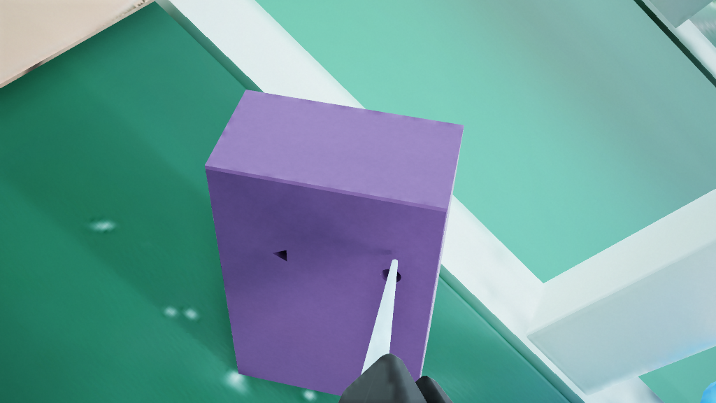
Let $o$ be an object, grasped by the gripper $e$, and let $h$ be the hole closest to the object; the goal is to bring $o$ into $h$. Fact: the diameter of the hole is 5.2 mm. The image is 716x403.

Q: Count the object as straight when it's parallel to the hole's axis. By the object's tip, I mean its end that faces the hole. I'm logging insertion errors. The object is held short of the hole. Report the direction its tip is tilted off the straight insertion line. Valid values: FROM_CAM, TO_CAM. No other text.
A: FROM_CAM

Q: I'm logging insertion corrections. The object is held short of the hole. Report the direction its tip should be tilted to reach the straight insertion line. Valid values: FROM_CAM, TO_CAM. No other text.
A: TO_CAM

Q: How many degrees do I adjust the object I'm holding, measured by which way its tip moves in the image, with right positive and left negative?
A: 3°

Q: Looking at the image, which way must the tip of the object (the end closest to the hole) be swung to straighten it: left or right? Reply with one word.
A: right

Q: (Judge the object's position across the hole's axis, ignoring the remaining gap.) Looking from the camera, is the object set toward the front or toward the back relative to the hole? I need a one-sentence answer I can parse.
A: It is set toward the front.

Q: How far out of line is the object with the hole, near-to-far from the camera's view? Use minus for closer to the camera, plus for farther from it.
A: -9.5 mm

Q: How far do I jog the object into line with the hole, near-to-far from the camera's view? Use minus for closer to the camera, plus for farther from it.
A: +9.5 mm
